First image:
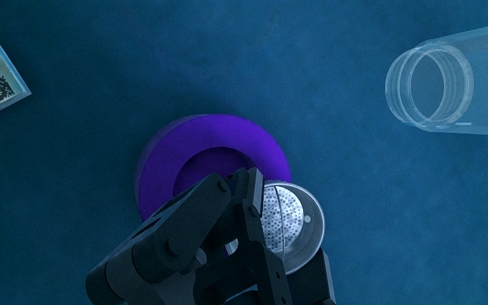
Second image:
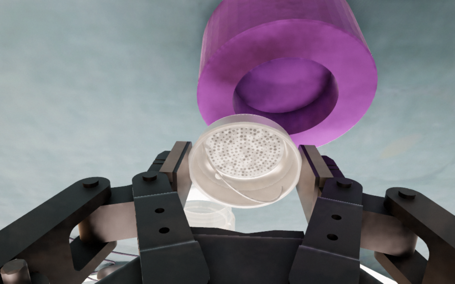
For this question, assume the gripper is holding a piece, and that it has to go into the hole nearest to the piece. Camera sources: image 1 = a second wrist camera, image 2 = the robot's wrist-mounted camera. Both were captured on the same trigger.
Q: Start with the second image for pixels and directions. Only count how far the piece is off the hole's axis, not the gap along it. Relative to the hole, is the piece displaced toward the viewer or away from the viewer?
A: Away from the viewer
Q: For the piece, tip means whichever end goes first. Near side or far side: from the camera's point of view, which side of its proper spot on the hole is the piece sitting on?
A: Far side
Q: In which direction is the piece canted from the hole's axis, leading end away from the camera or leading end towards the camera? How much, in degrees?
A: 12.0 degrees away
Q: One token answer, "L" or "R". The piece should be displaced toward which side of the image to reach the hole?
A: R
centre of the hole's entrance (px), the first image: (220, 193)
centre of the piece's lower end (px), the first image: (268, 219)
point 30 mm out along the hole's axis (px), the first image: (235, 204)
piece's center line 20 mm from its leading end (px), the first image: (278, 236)
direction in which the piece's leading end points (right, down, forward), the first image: [-0.17, -0.24, 0.96]
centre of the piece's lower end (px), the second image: (244, 149)
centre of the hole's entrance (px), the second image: (284, 101)
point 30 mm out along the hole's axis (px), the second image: (291, 145)
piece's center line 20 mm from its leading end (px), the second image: (244, 177)
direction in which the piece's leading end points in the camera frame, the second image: [0.04, -0.61, 0.79]
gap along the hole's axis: 25.1 mm
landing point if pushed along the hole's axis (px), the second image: (243, 112)
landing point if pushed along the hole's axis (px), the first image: (253, 209)
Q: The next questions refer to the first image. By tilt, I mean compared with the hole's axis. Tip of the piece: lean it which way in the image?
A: Left
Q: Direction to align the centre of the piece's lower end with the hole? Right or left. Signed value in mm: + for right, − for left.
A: -20.1
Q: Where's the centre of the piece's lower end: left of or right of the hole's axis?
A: right
